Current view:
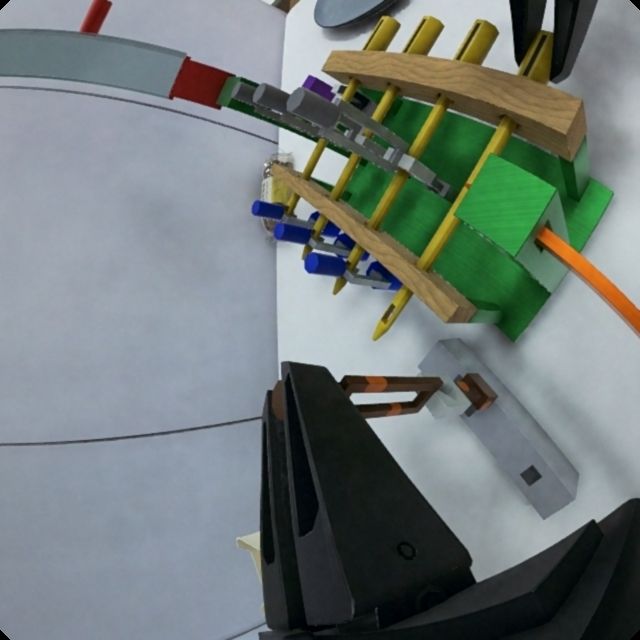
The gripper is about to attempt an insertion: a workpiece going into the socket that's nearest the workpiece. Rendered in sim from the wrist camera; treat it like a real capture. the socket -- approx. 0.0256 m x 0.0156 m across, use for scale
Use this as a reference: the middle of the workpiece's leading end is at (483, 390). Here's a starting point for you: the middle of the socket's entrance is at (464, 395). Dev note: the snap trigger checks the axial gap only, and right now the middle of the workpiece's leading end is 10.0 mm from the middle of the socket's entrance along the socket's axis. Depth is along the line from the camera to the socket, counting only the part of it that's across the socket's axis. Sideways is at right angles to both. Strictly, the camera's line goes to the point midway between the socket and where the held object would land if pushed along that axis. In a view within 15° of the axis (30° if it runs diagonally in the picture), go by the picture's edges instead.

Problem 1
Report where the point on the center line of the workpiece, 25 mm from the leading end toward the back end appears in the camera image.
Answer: (464, 392)
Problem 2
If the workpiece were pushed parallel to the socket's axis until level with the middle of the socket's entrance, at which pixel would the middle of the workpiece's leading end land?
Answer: (488, 387)
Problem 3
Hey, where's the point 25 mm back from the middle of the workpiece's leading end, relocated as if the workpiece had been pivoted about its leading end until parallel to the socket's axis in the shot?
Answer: (468, 399)
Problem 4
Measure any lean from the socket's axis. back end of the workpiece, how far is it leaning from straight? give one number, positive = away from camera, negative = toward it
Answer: +2°
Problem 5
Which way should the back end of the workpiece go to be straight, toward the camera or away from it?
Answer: Toward the camera, by 2°.
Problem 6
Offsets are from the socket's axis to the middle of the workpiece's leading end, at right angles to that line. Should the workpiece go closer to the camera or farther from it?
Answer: Farther
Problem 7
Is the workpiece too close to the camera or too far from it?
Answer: Too close
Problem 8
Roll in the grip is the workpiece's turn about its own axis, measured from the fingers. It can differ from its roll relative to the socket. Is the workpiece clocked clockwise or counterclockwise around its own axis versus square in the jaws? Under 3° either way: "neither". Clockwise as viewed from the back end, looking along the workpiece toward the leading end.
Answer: neither
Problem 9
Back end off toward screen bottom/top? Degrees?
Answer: Toward screen top, 10°
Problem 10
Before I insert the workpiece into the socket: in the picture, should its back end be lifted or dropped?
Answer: Dropped
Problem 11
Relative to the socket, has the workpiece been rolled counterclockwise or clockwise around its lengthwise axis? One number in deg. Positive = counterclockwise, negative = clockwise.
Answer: 3
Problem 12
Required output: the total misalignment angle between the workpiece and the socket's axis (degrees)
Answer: 11
